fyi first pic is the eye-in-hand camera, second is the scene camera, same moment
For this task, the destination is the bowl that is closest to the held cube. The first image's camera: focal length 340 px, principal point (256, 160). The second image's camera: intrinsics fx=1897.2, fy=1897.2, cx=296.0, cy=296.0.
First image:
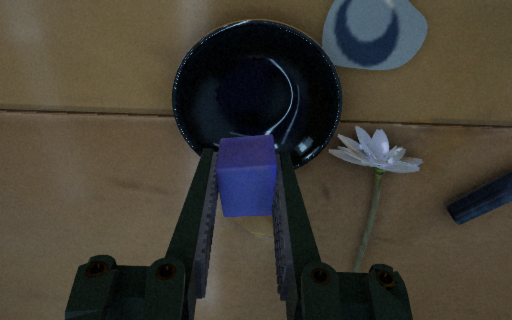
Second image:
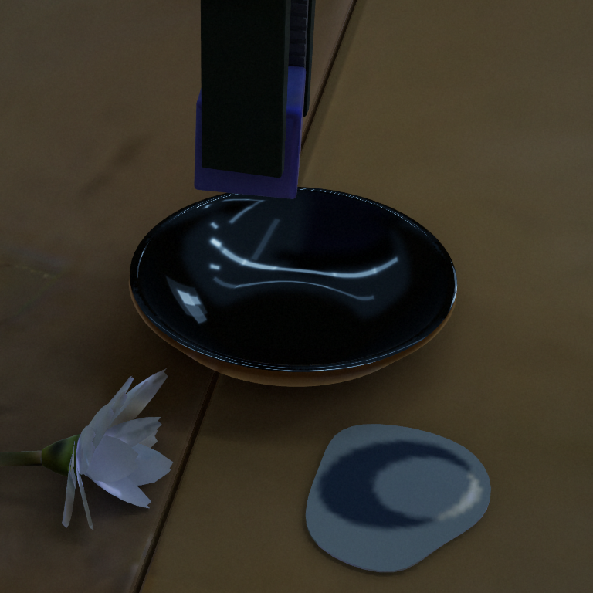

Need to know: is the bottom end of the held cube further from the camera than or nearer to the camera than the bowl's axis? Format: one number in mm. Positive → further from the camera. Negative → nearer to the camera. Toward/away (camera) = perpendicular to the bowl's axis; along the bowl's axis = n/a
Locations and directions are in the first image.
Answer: 15.4

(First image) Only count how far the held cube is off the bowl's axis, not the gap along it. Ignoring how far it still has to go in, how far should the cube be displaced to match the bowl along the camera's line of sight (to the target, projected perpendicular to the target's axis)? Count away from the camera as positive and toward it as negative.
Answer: -15.4 mm

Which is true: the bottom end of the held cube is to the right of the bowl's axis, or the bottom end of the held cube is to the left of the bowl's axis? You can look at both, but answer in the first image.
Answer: Left

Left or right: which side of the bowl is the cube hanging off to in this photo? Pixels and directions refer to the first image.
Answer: left

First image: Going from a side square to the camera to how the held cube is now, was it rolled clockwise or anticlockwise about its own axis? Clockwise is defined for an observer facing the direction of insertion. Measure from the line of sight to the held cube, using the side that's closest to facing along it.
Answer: Anticlockwise
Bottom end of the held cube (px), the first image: (248, 159)
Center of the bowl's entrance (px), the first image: (257, 109)
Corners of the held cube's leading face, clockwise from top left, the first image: (220, 135), (273, 133), (273, 180), (225, 182)
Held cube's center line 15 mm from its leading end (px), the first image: (247, 175)
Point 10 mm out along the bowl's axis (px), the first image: (258, 117)
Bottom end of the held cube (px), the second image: (250, 172)
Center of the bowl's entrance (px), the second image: (293, 270)
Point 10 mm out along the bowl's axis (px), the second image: (295, 243)
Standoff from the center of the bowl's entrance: 29.4 mm
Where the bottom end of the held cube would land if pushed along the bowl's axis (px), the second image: (246, 253)
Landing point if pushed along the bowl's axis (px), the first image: (247, 133)
